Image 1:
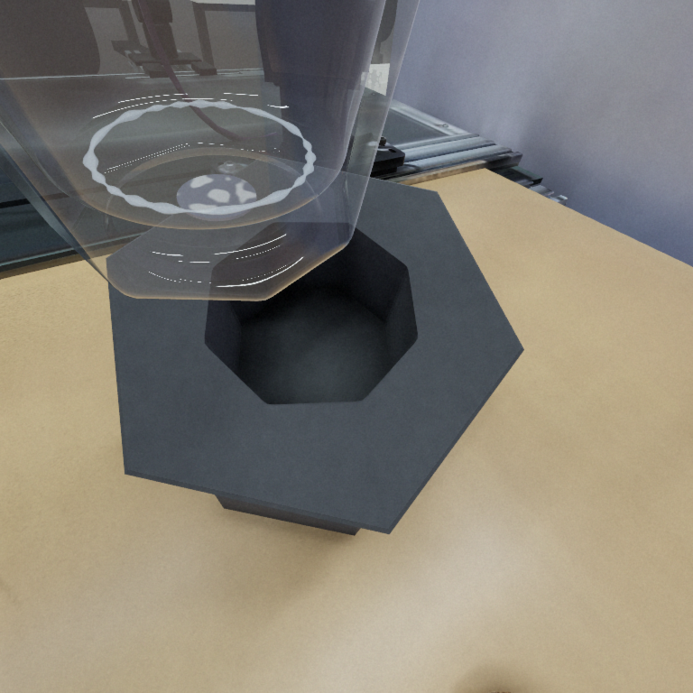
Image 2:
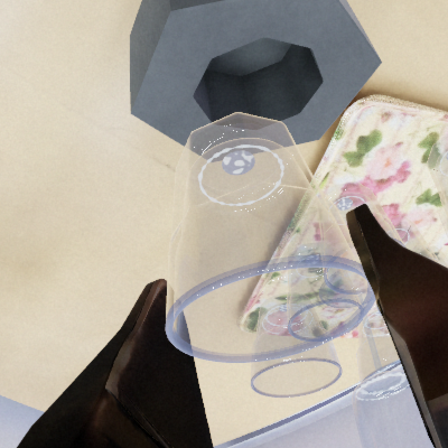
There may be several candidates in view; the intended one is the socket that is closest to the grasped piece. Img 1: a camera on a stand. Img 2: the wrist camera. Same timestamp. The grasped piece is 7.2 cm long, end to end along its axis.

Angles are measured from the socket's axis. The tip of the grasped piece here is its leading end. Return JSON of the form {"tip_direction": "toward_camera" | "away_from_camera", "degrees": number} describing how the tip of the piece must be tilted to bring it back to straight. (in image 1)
{"tip_direction": "away_from_camera", "degrees": 11}
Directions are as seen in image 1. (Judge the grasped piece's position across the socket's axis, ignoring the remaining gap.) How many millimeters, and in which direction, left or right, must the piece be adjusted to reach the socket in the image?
15 mm, right
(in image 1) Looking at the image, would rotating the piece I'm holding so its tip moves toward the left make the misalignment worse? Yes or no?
Yes
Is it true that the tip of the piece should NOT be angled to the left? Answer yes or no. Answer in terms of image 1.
yes
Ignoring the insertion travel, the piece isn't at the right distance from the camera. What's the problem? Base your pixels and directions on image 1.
It's too far from the camera.
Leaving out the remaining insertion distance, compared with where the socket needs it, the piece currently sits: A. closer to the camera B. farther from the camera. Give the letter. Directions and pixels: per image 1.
B
